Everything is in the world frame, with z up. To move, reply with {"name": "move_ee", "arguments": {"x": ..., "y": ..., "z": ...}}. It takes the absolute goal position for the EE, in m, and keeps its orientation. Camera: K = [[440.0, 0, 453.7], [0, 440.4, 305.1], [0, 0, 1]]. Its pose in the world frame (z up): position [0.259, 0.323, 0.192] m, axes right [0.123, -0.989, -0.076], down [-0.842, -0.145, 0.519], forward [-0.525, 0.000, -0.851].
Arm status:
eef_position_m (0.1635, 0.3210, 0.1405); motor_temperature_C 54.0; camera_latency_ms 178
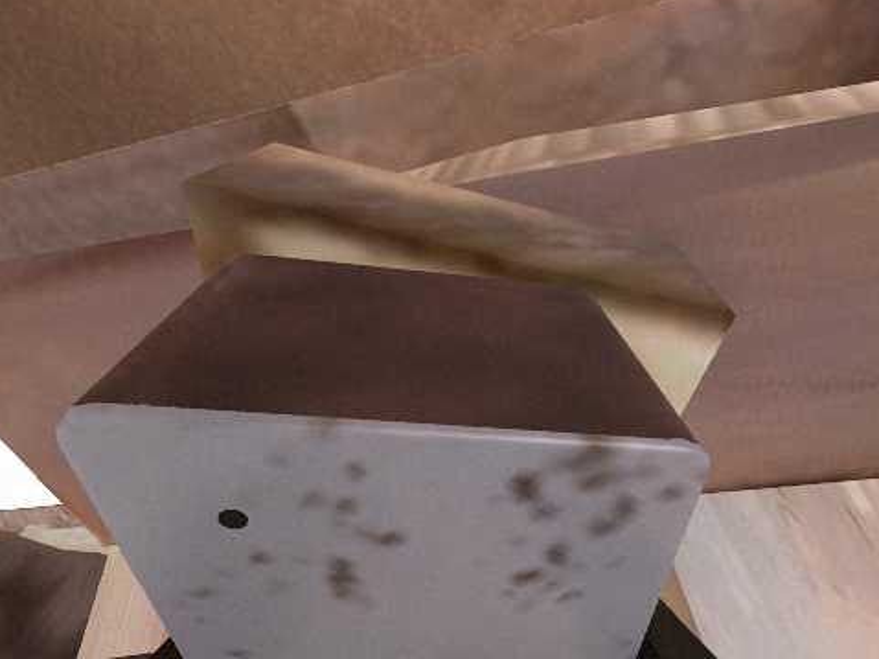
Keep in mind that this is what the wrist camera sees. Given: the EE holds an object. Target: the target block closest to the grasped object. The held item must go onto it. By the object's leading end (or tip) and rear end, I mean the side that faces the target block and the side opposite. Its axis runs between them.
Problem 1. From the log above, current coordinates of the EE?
(0.1635, 0.3210, 0.1405)
